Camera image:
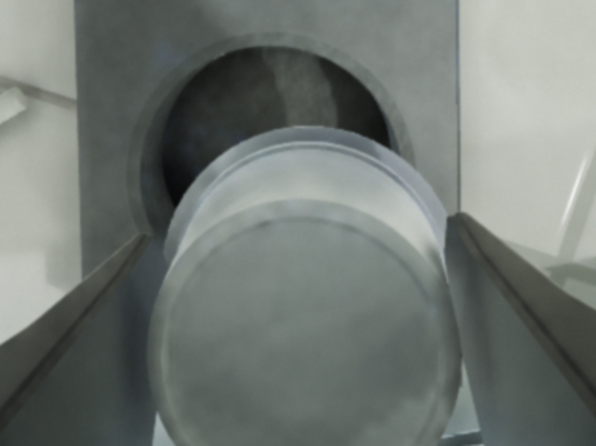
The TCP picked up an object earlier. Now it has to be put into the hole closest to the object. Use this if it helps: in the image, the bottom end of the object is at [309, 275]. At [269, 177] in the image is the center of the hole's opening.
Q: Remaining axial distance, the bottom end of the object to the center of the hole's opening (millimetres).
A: Hard to tell from nearly end-on: about 30 to 50 mm. A side view would settle it.
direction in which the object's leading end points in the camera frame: [0.09, 0.03, 1.00]
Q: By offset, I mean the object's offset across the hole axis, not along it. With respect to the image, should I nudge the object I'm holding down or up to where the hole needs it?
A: up
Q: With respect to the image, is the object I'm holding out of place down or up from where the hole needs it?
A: down
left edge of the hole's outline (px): [139, 175]
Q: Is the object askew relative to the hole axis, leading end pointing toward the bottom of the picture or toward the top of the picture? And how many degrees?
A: down, 5°
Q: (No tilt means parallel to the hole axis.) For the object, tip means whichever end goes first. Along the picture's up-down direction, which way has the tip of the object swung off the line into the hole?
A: Downward
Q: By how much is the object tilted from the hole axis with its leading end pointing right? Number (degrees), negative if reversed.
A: 1
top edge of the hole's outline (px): [269, 45]
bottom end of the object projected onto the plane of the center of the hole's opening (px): [310, 225]
